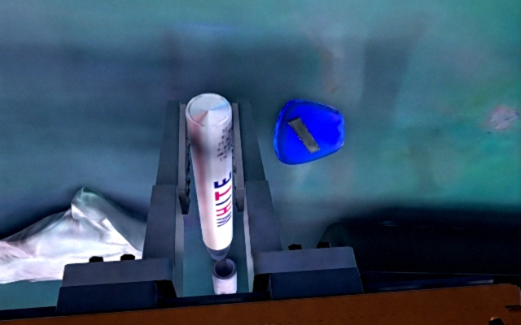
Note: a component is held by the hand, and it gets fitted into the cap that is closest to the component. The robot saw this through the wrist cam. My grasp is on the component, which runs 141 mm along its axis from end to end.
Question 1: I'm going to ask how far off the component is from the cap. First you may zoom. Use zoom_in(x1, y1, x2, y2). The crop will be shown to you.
zoom_in(170, 220, 270, 320)
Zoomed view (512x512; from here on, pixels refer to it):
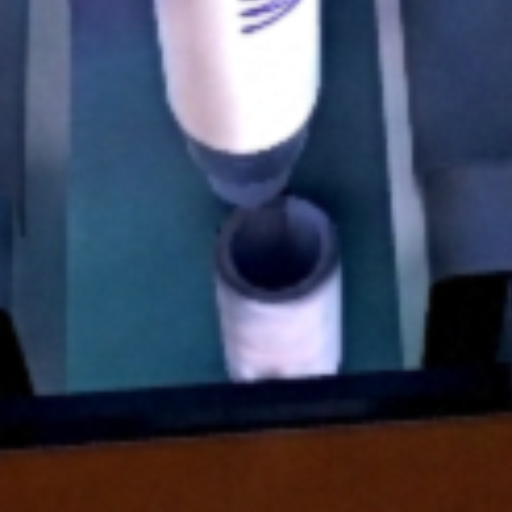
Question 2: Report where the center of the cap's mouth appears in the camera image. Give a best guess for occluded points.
[275, 248]
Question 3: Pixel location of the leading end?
[251, 203]
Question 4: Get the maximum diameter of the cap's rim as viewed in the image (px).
93
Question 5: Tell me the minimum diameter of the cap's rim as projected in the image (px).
82
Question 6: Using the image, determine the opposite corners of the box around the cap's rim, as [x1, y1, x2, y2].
[229, 207, 322, 290]
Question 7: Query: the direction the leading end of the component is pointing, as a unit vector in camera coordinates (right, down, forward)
[-0.05, 0.56, 0.83]
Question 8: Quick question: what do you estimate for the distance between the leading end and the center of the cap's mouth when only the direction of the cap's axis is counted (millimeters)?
6.8
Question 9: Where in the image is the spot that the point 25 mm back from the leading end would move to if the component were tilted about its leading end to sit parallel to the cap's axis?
[241, 87]
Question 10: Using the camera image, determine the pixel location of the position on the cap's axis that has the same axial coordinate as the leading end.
[273, 219]
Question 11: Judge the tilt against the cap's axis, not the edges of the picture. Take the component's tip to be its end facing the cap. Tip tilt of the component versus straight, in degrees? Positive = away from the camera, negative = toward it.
+9°
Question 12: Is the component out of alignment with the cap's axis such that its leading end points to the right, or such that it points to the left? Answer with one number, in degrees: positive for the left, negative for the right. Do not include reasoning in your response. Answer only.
0
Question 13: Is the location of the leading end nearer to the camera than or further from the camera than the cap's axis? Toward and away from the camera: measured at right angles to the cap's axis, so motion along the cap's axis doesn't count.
Further
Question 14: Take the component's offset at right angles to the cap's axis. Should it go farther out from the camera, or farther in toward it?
Farther in toward the camera, 2.5 mm.
